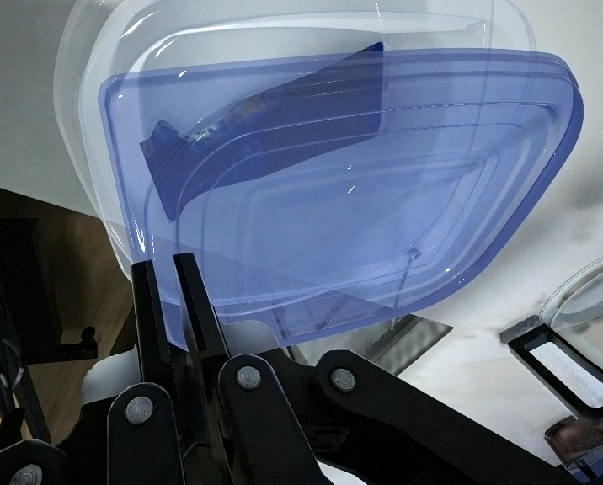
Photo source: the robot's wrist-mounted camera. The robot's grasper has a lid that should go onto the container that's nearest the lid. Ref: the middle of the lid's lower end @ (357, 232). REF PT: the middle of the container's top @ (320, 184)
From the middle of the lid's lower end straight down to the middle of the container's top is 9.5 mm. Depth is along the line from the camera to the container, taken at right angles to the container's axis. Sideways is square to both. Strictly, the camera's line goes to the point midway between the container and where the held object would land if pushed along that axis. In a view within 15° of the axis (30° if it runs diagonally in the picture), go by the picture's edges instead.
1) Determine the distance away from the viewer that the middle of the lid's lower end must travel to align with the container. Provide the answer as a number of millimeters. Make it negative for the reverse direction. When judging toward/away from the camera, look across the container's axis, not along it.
-21.7

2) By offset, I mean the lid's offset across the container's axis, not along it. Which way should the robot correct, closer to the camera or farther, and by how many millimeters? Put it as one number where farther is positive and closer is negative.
-21.7 mm

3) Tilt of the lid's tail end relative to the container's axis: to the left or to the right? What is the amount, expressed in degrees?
Right, 1 degree

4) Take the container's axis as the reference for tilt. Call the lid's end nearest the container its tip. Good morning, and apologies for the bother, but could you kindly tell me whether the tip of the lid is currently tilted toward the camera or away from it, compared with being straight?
Toward

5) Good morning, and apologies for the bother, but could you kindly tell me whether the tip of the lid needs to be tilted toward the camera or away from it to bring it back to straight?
Away

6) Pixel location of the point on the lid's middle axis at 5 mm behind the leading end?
(365, 241)

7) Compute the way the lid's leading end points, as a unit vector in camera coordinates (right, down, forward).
[-0.28, -0.63, 0.72]

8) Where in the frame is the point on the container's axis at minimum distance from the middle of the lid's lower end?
(331, 197)

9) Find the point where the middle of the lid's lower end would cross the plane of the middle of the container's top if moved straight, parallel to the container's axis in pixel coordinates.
(346, 219)
